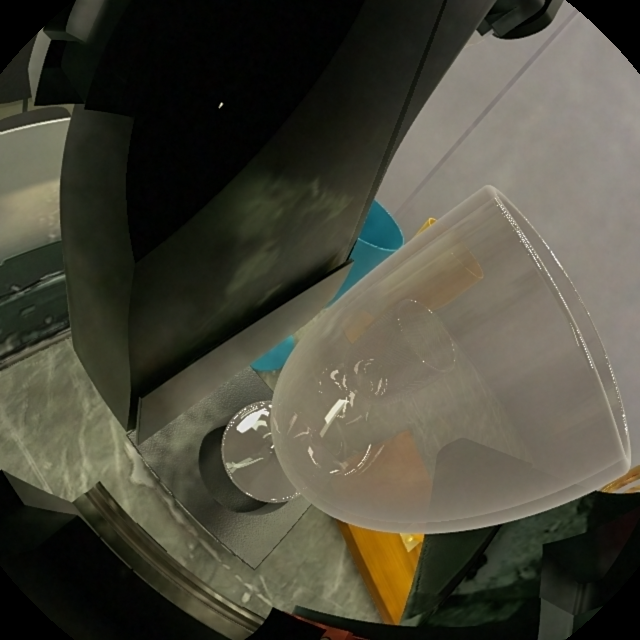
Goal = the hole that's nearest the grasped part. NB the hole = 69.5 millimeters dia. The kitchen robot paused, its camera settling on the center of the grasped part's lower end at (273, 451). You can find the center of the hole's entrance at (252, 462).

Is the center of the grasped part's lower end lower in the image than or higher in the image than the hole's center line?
higher

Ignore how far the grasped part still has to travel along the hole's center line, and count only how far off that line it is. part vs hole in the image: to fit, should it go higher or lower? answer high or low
low

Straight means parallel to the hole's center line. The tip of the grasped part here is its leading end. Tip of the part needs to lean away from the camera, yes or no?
No

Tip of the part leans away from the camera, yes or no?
Yes

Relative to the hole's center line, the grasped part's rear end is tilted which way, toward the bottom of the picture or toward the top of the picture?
down

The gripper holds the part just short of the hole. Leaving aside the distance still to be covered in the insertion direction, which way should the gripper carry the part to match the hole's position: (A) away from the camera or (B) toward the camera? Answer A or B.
B

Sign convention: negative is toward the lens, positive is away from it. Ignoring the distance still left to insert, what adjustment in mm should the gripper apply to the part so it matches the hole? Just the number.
-14.7

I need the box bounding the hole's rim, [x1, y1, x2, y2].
[198, 412, 301, 515]

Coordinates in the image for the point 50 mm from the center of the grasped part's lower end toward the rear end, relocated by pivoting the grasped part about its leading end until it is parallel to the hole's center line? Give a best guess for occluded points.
(310, 434)

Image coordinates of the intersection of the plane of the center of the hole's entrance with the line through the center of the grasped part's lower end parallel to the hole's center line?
(270, 452)
